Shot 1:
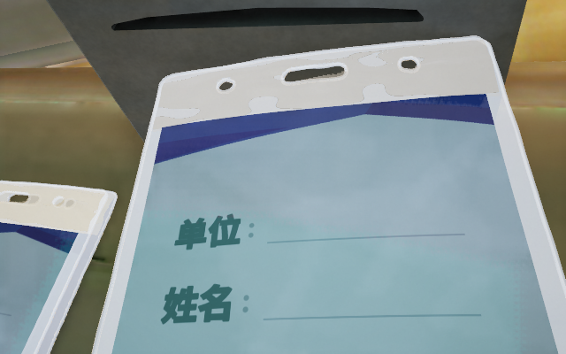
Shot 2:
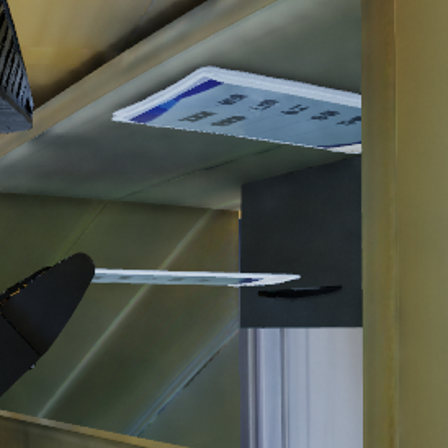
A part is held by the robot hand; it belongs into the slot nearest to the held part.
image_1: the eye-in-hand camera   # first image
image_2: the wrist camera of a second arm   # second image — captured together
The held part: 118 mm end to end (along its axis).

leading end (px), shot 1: (314, 54)
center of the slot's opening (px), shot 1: (251, 17)
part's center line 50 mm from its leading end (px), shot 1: (315, 259)
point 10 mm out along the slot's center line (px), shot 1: (241, 47)
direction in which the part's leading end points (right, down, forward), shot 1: [0.03, -0.83, 0.56]
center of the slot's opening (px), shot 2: (297, 293)
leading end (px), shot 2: (272, 281)
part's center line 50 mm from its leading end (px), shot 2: (179, 279)
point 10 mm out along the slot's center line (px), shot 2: (280, 292)
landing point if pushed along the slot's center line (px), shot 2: (281, 282)
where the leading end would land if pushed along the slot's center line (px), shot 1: (318, 37)
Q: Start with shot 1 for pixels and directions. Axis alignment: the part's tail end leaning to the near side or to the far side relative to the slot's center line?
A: near side
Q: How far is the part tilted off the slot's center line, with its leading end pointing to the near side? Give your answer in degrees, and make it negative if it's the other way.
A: -4
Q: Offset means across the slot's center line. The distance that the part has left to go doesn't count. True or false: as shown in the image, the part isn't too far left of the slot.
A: True
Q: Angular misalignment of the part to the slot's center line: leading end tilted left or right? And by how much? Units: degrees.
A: left, 9°
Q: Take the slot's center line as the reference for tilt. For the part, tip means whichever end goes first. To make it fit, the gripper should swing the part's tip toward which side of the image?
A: Right
